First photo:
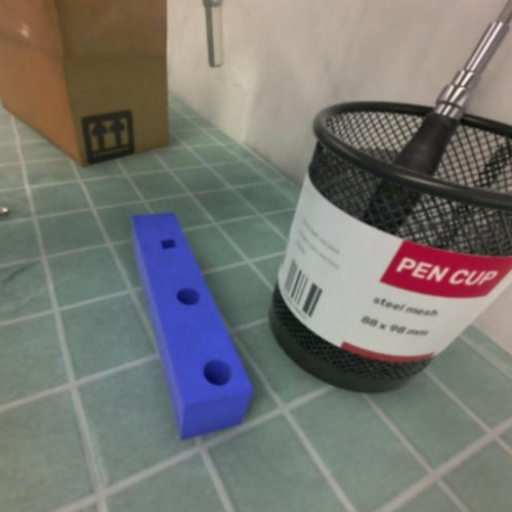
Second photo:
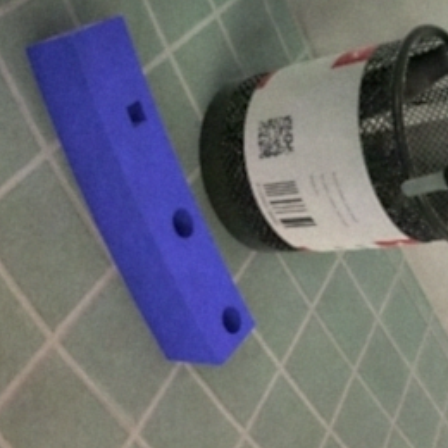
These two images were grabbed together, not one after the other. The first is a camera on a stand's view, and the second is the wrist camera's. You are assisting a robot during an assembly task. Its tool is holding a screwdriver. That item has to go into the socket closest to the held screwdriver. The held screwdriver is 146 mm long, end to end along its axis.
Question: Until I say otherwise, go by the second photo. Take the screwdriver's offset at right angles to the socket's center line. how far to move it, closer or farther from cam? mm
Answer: closer, 2.6 mm
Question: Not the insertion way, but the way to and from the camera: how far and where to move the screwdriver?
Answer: 2.6 mm closer to the camera
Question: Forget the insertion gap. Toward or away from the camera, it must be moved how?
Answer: Toward the camera
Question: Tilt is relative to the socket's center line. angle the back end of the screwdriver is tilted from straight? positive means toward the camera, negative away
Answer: +10°
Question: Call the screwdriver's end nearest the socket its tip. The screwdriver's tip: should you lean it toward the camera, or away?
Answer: toward
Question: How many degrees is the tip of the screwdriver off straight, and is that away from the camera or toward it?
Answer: 10°, away from the camera
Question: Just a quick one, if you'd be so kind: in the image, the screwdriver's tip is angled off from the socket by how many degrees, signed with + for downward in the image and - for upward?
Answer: +5°
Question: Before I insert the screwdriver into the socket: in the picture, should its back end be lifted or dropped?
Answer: Dropped
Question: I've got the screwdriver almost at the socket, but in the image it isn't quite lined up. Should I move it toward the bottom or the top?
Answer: bottom
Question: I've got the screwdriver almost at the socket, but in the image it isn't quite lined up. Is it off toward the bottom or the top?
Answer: top
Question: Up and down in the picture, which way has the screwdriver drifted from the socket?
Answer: Up
